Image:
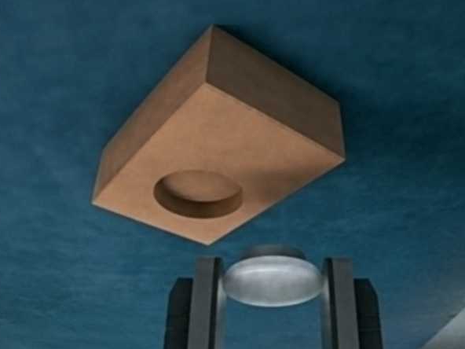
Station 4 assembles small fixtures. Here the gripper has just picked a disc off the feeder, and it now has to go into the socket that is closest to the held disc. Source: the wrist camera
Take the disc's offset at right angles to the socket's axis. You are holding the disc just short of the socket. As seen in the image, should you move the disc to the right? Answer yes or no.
No
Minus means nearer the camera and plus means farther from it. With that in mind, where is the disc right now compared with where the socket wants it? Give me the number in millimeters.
-8 mm
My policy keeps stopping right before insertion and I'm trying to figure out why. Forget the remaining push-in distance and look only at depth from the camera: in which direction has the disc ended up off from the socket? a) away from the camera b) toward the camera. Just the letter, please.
b
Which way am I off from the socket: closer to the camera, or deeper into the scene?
Closer to the camera.
